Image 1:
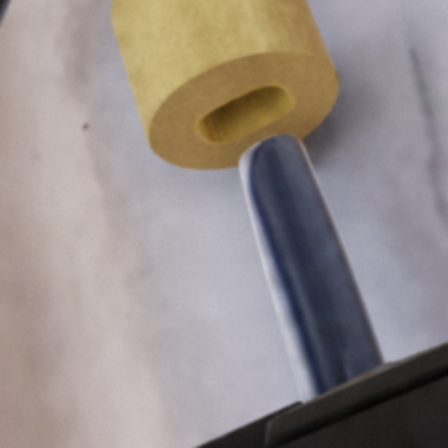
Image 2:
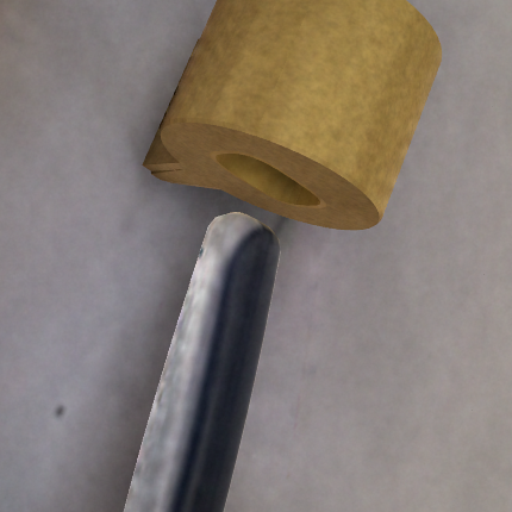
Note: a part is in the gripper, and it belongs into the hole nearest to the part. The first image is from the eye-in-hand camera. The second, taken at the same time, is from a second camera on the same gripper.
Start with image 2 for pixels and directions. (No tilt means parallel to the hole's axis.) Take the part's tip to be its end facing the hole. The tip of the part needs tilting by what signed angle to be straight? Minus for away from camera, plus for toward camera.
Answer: +9°
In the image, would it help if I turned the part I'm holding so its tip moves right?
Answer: Yes
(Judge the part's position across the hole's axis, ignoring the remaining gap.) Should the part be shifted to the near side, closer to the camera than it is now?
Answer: Yes
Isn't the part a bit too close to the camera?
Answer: No
